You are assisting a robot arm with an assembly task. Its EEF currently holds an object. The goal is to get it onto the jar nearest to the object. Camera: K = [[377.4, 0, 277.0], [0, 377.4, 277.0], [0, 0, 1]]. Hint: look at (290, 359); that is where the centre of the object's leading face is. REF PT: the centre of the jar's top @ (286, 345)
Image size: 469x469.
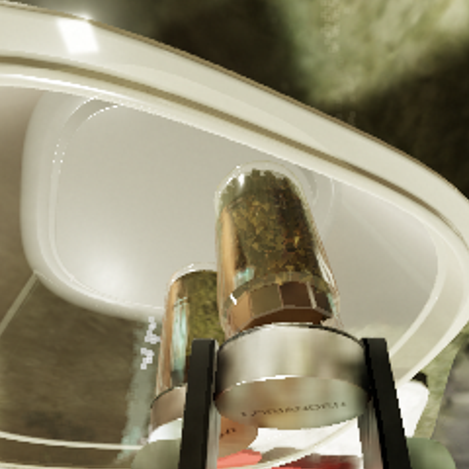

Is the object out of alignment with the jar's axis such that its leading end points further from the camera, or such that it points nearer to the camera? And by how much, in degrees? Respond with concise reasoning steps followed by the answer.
If it were straight, the object would be seen about 58° from end-on
It's seen about 65° from end-on
Its back end leans 65 - 58 = 7° further from the camera, so its leading end points nearer to the camera
Answer: 7° nearer
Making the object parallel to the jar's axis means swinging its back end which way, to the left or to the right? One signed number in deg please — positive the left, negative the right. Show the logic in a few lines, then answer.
Leading end at (290, 359)
10 mm back along its center line: (292, 392)
If it were straight, that would be at (296, 390)
The difference has a component of 4.9 px to the left
At about 3.57 px/mm, that's 4.9 / 3.57 = 1.4 mm
Its back end leans asin(1.4 / 10) = 8° that way, so its leading end points to the right
Answer: -8
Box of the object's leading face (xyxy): [215, 321, 367, 387]
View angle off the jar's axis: 55°
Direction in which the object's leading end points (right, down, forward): [-0.02, -0.80, 0.61]
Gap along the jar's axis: 6.6 mm
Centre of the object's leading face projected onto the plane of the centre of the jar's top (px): (287, 341)
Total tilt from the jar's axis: 11°
